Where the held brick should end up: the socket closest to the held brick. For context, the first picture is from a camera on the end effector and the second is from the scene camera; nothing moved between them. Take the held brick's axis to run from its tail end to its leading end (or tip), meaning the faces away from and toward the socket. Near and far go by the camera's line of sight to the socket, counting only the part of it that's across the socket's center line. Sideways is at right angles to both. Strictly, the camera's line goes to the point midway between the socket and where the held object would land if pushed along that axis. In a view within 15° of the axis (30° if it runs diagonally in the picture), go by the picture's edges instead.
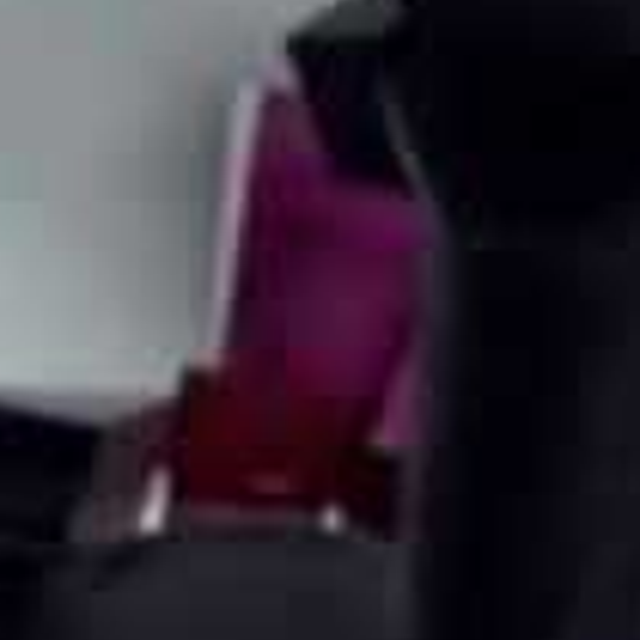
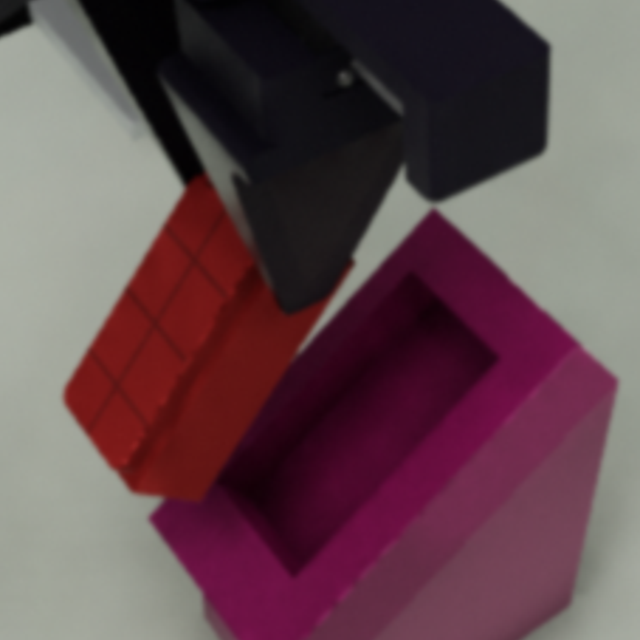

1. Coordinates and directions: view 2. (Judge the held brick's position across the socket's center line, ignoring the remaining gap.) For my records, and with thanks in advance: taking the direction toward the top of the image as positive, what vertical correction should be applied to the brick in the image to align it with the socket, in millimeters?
-1.0 mm

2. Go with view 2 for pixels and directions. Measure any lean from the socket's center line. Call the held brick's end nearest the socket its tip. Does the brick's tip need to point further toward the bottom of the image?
Yes

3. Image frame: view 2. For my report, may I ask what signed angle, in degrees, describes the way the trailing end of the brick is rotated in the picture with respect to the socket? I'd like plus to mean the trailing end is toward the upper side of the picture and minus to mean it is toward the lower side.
-15°

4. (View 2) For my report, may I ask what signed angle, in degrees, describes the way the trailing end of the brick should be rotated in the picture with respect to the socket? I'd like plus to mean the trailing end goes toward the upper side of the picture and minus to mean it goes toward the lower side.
+15°

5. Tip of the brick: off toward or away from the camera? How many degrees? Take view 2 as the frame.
Toward, 3°

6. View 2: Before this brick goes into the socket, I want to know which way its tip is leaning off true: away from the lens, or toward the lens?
Toward the lens

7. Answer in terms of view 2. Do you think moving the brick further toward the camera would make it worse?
No

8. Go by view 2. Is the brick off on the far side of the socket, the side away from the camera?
Yes
